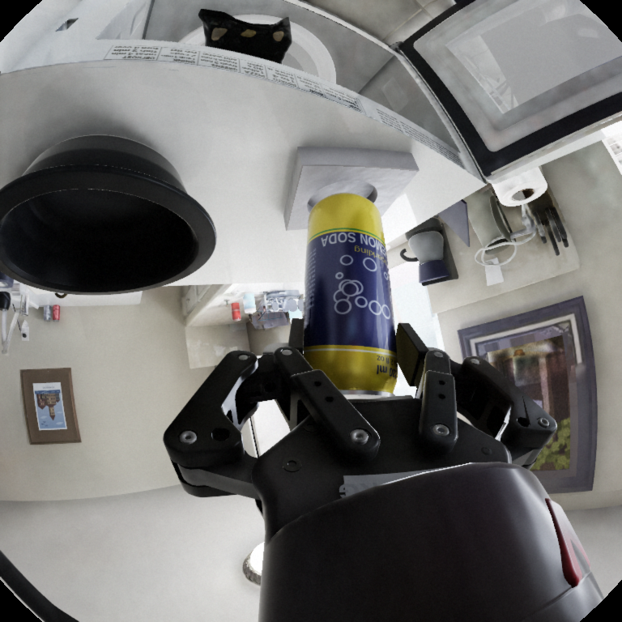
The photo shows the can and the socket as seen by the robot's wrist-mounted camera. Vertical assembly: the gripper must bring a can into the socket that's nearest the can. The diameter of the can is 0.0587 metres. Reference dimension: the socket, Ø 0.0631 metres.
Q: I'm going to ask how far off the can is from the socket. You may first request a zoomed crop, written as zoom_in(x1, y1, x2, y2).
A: zoom_in(200, 70, 510, 380)
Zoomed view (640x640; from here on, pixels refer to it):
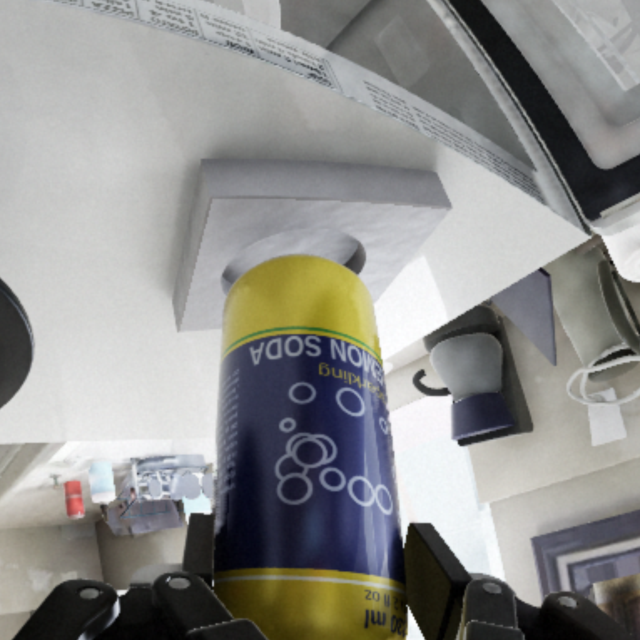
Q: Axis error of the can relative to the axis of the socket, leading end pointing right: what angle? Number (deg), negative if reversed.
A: 8
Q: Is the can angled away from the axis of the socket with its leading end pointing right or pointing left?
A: right
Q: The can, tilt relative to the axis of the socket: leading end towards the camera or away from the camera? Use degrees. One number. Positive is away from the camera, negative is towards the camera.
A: 18
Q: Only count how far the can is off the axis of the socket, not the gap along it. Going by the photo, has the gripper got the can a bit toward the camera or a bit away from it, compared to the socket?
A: A bit toward the camera, 9.7 mm.
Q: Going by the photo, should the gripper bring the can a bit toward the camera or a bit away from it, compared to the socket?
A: A bit away from the camera, 9.7 mm.
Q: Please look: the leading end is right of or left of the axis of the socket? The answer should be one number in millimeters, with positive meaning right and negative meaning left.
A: -1.4
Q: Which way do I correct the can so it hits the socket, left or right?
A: right
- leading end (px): (298, 300)
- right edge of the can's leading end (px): (362, 291)
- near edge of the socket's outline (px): (283, 232)
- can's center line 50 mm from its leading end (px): (302, 402)
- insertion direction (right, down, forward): [-0.18, -0.97, 0.18]
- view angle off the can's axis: 45°
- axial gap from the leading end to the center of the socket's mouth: 18.8 mm
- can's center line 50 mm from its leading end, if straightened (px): (327, 417)
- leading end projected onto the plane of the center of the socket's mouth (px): (287, 261)
